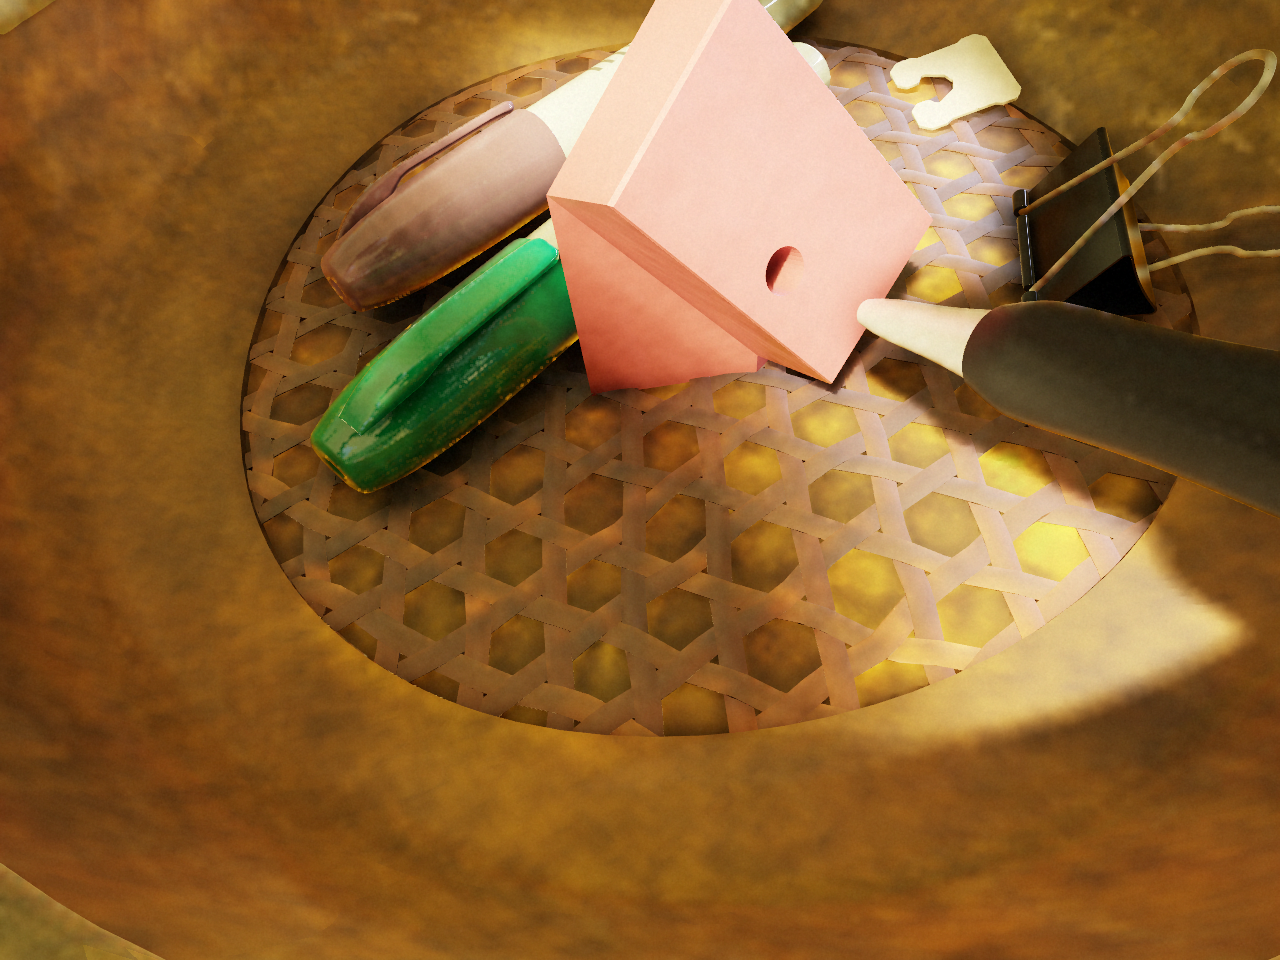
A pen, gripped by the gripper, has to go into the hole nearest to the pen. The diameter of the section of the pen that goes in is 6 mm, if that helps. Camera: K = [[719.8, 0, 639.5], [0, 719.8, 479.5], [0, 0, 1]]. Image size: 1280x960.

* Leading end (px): (864, 311)
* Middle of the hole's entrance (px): (785, 271)
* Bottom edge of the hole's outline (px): (778, 295)
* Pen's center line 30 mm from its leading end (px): (1127, 388)
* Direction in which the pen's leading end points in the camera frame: [-0.46, -0.39, 0.80]
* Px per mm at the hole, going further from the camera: 5.5
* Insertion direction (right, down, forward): [-0.48, -0.38, 0.79]
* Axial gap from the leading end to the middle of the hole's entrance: 19.7 mm
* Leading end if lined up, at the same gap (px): (894, 296)
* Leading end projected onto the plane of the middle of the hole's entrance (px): (758, 283)
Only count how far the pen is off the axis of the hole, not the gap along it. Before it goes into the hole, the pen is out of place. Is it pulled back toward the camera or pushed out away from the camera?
Pulled back
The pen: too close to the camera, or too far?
Too close
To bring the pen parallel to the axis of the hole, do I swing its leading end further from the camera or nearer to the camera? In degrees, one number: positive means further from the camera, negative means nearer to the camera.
-1.5
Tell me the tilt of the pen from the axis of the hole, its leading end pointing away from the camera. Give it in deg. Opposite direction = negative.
1.5
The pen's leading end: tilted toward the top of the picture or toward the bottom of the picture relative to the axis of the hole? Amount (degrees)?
Up, 1.1°
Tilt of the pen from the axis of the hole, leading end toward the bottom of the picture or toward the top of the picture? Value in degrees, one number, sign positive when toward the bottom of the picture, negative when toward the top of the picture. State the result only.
-1.1
